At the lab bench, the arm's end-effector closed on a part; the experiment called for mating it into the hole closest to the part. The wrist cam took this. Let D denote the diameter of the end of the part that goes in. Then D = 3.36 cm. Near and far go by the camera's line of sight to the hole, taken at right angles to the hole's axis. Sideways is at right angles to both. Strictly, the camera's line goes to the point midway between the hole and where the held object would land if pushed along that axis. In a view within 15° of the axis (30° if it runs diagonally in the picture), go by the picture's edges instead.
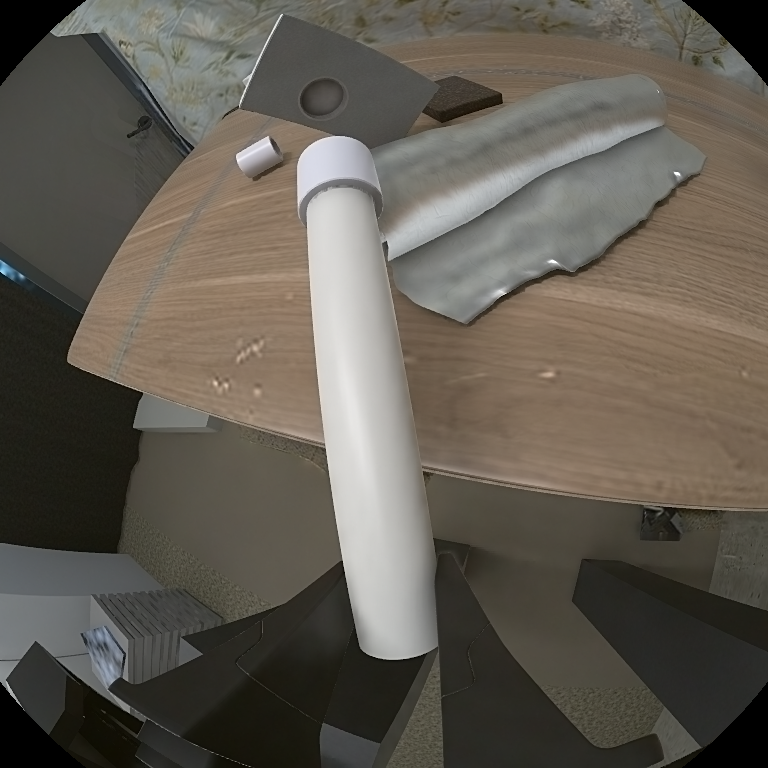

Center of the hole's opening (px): [323, 98]
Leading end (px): [335, 165]
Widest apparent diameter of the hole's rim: 47 px
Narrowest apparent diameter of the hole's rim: 40 px
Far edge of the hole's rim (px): [334, 115]
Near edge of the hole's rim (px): [311, 81]
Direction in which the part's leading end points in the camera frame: [-0.15, -0.96, 0.25]
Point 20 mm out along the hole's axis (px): [328, 104]
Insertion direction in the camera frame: [-0.30, -0.85, 0.42]
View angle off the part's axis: 37°
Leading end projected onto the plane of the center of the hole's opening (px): [303, 105]
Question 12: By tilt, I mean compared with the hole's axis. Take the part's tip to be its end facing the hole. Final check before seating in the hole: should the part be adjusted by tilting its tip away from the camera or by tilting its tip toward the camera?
It should be adjusted by tilting its tip 7° away from the camera.
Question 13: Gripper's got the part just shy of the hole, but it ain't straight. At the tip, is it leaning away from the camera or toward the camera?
Toward
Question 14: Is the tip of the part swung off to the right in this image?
Yes.
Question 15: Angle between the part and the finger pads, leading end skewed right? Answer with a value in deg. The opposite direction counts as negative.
-1
